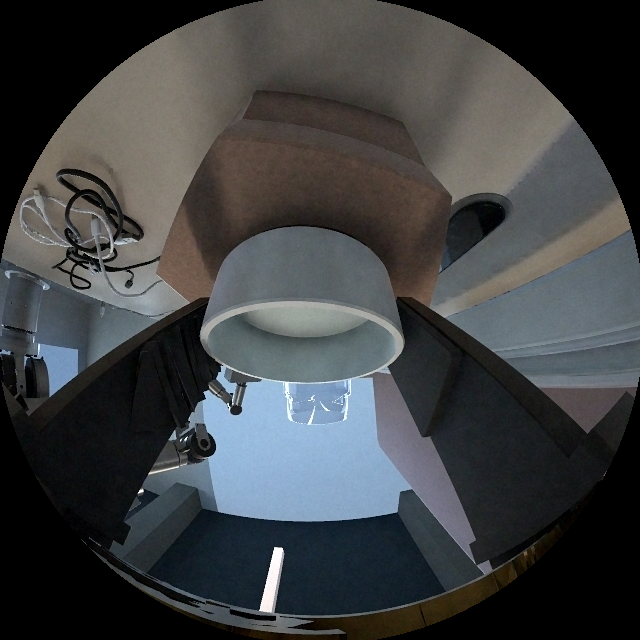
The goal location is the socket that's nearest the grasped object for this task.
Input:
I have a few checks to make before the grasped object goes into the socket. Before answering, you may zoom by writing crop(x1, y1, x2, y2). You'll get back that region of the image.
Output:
crop(120, 50, 490, 420)
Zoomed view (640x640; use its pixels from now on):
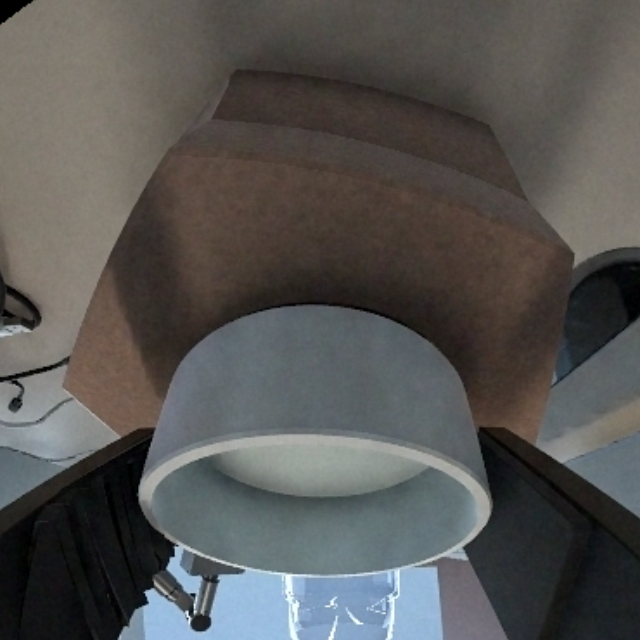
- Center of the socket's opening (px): [317, 415]
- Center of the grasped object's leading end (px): [317, 423]
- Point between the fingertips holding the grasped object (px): [317, 486]
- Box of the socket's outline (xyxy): [179, 301, 456, 479]
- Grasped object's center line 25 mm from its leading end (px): [313, 524]
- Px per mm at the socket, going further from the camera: 2.3
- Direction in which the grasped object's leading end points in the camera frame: [-0.01, -0.86, 0.51]
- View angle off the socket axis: 53°
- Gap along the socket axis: 8.1 mm
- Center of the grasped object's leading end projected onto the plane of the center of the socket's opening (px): [317, 396]
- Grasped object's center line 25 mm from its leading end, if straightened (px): [315, 525]
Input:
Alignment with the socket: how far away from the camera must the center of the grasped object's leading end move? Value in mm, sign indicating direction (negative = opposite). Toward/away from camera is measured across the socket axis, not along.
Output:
+7.6
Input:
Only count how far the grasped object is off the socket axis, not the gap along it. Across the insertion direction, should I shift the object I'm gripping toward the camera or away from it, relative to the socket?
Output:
I should shift it away from the camera.
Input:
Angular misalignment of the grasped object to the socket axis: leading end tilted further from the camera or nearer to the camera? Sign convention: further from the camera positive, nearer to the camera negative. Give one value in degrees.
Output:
+1
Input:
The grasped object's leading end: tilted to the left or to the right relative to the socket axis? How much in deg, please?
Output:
Right, 1°
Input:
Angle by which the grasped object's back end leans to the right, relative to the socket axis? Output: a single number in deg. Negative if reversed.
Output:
-1
